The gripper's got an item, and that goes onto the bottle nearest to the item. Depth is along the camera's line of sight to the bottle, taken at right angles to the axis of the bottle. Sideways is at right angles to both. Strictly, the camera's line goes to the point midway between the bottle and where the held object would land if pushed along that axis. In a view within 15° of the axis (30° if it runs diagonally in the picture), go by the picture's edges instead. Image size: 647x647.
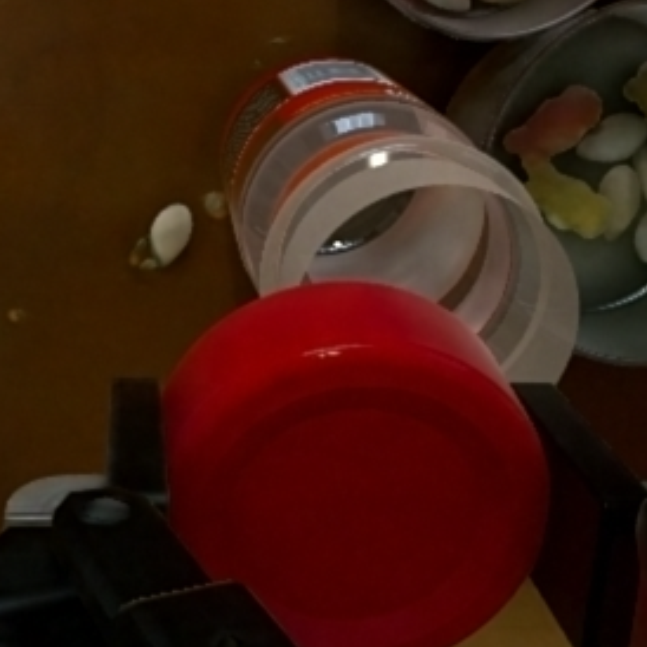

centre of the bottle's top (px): [409, 286]
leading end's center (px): [331, 445]
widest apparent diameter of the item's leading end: 362 px
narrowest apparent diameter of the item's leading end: 309 px
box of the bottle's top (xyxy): [269, 149, 550, 414]
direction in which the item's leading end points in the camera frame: [-0.01, -0.37, 0.93]
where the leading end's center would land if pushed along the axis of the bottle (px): [301, 353]
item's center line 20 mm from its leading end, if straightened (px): [355, 515]
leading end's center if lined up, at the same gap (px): [463, 366]
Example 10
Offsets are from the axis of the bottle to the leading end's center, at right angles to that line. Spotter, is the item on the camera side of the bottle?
No
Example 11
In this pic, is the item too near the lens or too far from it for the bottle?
Too far
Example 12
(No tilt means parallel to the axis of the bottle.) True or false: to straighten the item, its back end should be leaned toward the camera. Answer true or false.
true
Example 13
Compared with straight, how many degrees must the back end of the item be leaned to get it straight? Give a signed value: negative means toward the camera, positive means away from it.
-4°
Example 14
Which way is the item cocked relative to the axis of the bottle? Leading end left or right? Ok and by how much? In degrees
right, 2°
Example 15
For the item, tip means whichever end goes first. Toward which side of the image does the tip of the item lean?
Right
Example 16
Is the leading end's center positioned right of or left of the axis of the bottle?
left
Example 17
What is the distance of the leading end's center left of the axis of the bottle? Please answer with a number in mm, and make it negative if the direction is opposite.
22.0
